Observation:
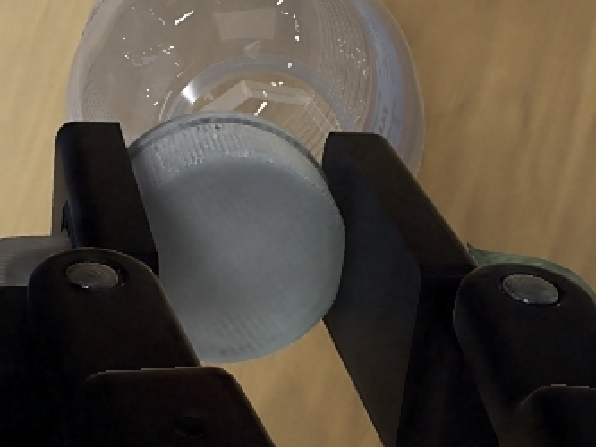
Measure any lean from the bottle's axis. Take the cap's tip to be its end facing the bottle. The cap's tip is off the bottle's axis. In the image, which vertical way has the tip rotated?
Up
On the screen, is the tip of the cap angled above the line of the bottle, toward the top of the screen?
Yes
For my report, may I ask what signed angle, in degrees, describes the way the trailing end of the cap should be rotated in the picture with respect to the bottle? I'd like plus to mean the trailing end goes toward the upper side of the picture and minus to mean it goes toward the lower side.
+12°
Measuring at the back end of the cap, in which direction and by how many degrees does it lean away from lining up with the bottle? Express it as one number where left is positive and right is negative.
-6°
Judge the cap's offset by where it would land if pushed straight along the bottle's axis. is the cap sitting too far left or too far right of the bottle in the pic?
too far left
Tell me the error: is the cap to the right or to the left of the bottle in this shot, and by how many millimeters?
To the left, 10.0 millimeters
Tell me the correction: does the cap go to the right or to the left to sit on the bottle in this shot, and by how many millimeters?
To the right, 10.0 millimeters
